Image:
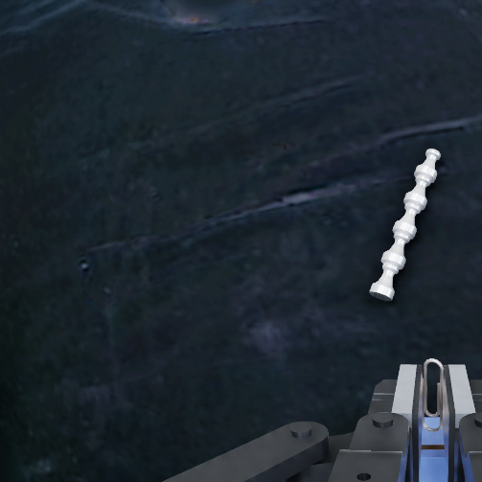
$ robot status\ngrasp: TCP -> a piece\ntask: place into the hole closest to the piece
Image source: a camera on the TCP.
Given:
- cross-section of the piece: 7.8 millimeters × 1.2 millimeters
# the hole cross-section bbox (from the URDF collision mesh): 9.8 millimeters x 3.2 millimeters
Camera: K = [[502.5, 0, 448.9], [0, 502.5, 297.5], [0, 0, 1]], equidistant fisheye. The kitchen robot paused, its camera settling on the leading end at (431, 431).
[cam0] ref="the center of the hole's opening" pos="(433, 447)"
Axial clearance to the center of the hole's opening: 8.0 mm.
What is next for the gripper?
Swing the piece's back end 10 degrees farther from the camera, pivoting on its leading end. Turn it 21 degrees counterclockwise, as seen from its back end. Shift the piece 3 mm farther from the camera. Then slide it straight in.
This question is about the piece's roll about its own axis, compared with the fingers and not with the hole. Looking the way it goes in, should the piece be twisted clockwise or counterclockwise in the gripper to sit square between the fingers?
It should be twisted counterclockwise in the gripper.
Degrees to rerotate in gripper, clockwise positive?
-20°
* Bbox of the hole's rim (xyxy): [418, 444, 447, 449]
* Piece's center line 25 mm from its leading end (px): (432, 367)
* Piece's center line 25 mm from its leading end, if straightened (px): (432, 362)
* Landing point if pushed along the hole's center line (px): (431, 451)
